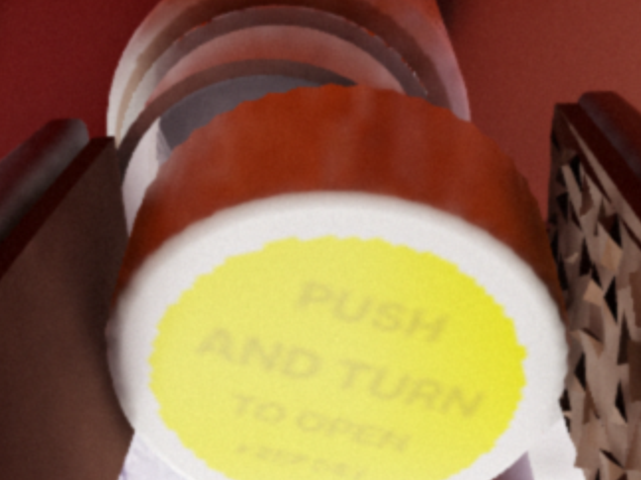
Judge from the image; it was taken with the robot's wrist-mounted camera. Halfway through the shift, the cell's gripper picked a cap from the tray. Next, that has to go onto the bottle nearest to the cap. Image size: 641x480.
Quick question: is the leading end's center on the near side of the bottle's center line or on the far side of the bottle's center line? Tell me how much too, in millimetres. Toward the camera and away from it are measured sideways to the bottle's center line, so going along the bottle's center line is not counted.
2.1 mm to the far side
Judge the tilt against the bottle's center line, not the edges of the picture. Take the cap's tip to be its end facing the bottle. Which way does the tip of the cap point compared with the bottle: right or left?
Left
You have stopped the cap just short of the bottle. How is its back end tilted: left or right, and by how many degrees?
Right, 1.7°
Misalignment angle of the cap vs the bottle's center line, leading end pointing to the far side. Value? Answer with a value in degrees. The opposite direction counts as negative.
-11.4
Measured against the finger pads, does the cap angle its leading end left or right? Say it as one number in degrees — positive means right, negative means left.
0.4
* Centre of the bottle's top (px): (269, 221)
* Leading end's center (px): (339, 268)
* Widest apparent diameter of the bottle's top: 333 px
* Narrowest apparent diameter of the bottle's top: 300 px
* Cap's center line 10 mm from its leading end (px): (338, 344)
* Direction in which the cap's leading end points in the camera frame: [-0.06, -0.64, 0.76]
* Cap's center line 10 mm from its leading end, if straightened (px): (337, 324)
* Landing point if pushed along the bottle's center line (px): (340, 250)
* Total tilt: 11.5°
